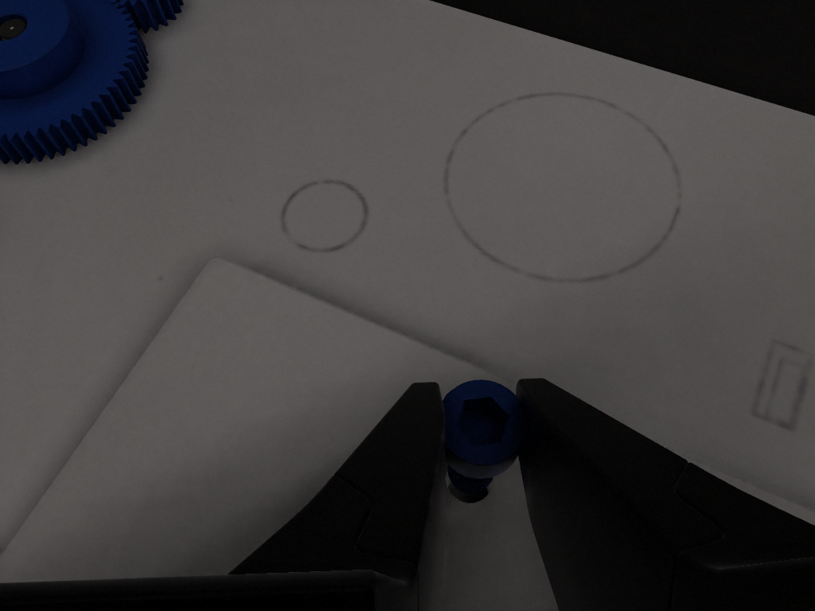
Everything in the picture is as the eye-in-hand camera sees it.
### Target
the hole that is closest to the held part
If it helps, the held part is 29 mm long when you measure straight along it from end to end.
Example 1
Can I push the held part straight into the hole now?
Not yet. Move the held part 1.5 mm up in the image. Then slide it straight in.
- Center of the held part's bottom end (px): [470, 470]
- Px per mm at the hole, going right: 5.1
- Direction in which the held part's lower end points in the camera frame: [0.02, 0.46, 0.89]

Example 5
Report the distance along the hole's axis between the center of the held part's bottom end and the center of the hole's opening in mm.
Unclear when looking along the axis: roughly 3 to 18 mm. A look from the side would help.
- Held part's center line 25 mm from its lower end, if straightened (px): [475, 426]
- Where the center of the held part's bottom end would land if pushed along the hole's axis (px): [468, 487]
